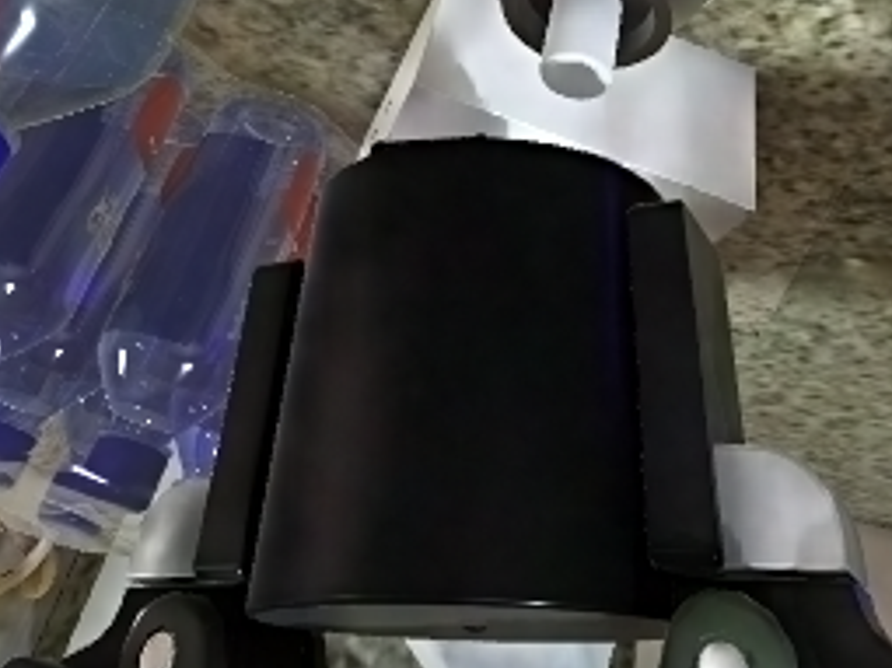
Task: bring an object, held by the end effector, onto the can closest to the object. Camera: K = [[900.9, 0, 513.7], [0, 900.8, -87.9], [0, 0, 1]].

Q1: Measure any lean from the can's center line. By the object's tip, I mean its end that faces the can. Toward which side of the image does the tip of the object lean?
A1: Left
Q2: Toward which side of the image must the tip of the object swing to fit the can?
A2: Right
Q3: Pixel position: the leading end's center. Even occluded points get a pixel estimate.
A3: x=492, y=219
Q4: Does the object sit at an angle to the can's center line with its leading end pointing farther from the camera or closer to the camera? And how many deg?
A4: 3.9 degrees closer
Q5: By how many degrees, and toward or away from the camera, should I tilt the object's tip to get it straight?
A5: 3.9 degrees, away from the camera.
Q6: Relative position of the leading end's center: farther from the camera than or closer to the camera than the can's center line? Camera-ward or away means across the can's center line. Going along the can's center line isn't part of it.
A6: farther
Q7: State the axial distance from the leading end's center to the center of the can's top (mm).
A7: 24.1
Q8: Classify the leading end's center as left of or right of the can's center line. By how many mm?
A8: 8.3 mm left
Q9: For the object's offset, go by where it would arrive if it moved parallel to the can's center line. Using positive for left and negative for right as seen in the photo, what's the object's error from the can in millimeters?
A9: +8.3 mm
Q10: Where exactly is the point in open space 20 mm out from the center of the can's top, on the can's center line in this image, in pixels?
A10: x=555, y=191
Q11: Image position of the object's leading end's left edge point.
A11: x=317, y=210
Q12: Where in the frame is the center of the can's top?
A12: x=574, y=81
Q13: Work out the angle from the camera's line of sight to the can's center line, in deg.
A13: 54.2
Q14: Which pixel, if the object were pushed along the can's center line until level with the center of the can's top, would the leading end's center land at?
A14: x=521, y=87
